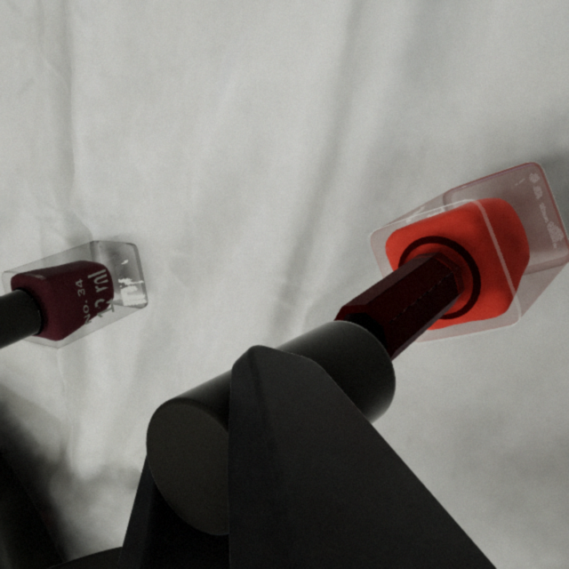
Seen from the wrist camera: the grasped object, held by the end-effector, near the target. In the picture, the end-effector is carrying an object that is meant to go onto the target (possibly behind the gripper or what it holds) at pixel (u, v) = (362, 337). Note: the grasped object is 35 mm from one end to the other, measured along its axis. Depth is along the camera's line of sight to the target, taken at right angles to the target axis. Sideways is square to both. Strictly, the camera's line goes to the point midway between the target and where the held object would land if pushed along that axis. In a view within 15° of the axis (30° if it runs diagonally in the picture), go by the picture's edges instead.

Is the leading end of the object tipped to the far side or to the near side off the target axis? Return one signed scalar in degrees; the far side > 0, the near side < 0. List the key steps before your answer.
If it were straight, the object would be seen about 41° from end-on
It's seen about 37° from end-on
Its rear end leans 41 - 37 = 4° to the near side, so its leading end points to the far side
Answer: 4

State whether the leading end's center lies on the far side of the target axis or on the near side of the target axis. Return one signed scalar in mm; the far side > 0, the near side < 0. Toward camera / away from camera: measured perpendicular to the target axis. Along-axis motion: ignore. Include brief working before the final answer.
Leading end at [347, 372], target at [362, 337]
Gap along the axis ≈ 12.2 mm
Pushed straight on, it lands at [384, 341]
Its miss has a component of 14.1 px to the near side
Scale that way ≈ 4.64 px/mm
Offset = 14.1 / 4.64 = 3.0 mm
Answer: -3.0

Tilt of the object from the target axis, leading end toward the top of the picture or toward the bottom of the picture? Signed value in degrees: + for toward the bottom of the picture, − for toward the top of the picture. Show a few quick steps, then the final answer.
Leading end at [347, 372]
30 mm back along its center line: [220, 452]
If it were straight, that would be at [223, 476]
The difference has a component of 20.3 px toward the top of the picture
At about 8.35 px/mm, that's 20.3 / 8.35 = 2.4 mm
Its rear end leans asin(2.4 / 30) = 5° that way, so its leading end points toward the bottom of the picture
Answer: 5

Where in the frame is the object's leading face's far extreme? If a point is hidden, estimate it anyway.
[314, 397]

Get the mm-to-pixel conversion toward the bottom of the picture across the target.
5.9
